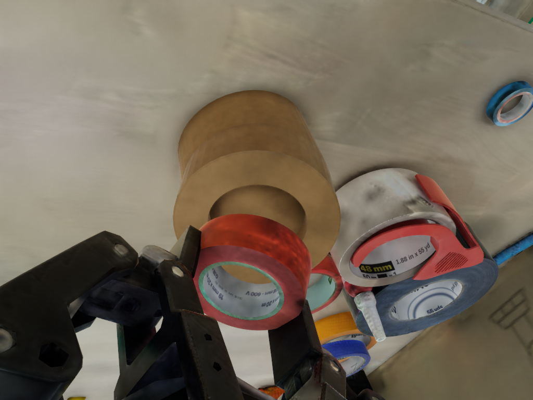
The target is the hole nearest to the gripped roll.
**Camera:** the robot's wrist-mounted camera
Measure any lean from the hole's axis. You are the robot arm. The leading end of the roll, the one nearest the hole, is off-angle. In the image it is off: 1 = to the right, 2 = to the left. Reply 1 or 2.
1
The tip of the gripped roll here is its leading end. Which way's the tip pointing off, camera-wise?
Toward the camera.
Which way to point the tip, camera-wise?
Away from the camera.
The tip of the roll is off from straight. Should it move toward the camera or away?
away
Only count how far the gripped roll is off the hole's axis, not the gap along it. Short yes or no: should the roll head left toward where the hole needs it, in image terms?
No
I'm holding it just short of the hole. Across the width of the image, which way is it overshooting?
To the left.
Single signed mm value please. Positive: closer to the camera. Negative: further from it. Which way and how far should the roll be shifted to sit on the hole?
-12
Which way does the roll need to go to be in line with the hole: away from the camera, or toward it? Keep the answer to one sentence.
It needs to go away from the camera.
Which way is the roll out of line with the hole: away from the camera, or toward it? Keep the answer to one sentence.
It is out of line toward the camera.
